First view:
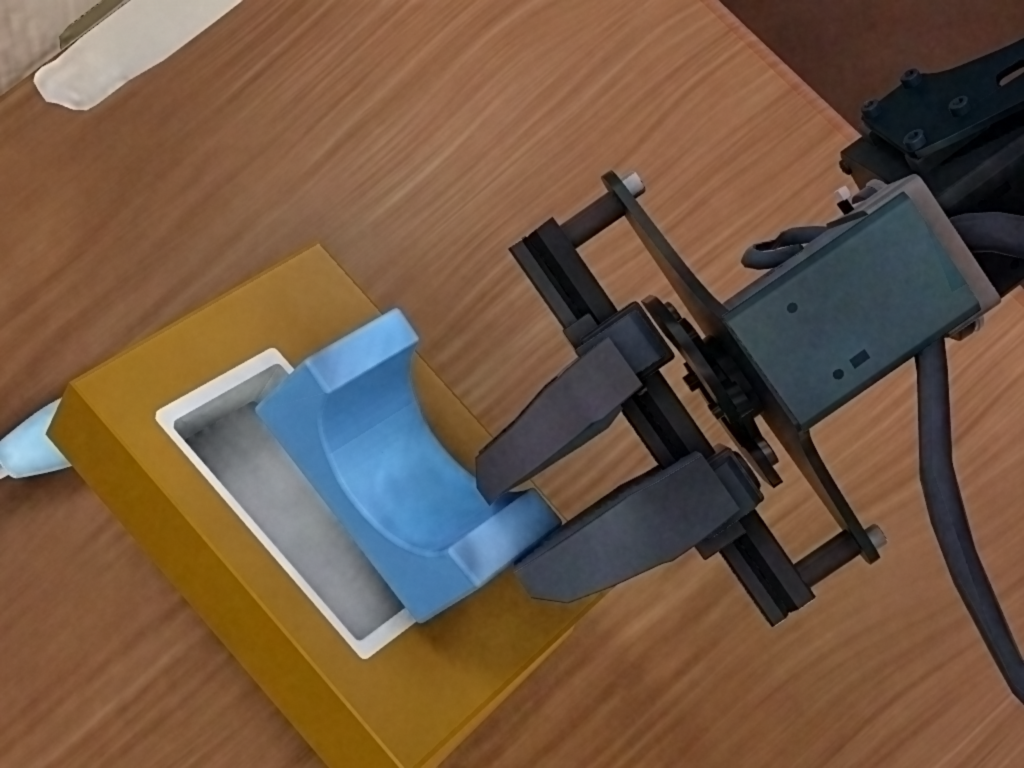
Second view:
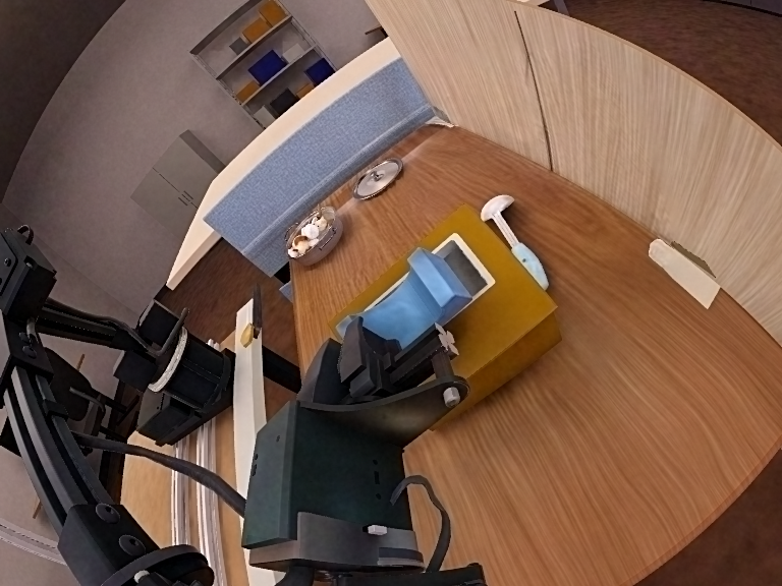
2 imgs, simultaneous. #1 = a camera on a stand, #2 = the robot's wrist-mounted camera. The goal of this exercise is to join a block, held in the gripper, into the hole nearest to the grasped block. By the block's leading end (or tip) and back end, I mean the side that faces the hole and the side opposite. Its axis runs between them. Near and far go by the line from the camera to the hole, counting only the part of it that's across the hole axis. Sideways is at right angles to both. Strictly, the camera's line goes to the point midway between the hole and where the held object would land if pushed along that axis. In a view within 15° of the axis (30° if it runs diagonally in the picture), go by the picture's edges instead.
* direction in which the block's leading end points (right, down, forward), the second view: [0.44, 0.07, 0.89]

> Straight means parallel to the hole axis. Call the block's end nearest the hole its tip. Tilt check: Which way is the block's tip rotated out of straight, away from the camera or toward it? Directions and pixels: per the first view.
The tip is rotated 3° away from the camera.
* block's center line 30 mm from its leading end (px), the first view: (437, 439)
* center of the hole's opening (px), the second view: (426, 297)
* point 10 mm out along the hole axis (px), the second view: (422, 295)
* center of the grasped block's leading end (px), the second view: (416, 314)
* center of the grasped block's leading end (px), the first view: (379, 488)
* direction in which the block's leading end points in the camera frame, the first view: [-0.49, 0.41, 0.77]
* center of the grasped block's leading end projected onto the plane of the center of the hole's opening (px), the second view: (421, 315)

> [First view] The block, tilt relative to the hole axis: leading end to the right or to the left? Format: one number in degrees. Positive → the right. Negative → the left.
-6

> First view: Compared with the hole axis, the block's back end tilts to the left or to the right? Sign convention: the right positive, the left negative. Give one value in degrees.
6
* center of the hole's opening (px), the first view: (316, 496)
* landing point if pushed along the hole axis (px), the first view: (360, 511)
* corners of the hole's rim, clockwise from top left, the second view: (368, 310), (452, 238), (490, 282), (400, 355)

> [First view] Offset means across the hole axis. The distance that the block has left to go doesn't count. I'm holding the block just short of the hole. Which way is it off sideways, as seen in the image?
Right.

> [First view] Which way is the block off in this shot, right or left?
It's off to the right.
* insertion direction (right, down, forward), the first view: [-0.43, 0.50, 0.75]

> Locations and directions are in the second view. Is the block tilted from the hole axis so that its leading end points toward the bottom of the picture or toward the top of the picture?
up

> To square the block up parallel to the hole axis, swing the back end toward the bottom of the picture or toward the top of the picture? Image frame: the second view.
up
